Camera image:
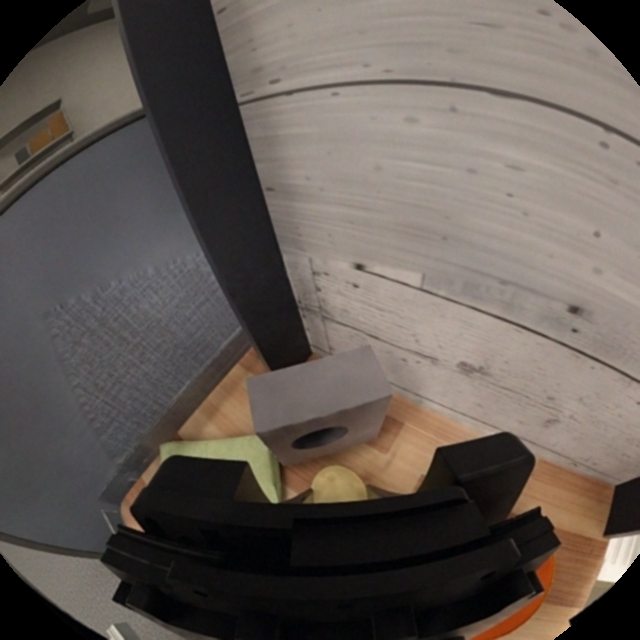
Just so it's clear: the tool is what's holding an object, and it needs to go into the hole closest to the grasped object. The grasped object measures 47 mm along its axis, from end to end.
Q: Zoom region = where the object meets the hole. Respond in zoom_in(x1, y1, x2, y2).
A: zoom_in(270, 390, 400, 520)
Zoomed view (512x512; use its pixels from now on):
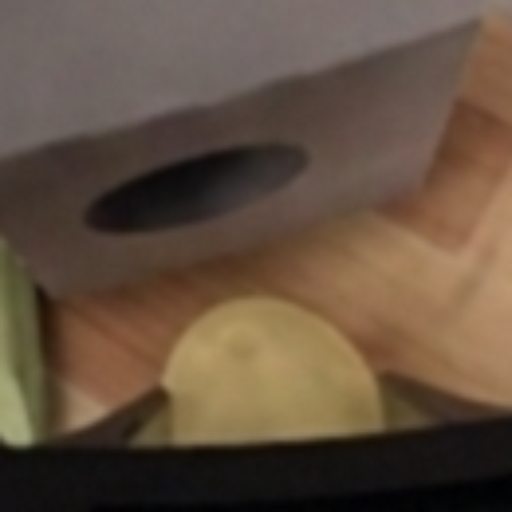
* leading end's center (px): (230, 301)
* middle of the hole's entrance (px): (197, 192)
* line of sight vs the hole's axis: 72°
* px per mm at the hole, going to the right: 6.6
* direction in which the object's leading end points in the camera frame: [-0.29, -0.77, 0.57]
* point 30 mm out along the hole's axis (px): (256, 374)
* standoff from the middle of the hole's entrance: 18 mm
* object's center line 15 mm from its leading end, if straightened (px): (260, 393)
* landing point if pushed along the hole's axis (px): (197, 198)
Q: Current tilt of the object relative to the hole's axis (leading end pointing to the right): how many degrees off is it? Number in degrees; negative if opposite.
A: 0
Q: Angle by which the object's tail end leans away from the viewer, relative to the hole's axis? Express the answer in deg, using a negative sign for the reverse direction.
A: 6
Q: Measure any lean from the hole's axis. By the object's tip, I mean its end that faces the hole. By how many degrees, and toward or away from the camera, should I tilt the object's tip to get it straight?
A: 6 degrees, away from the camera.
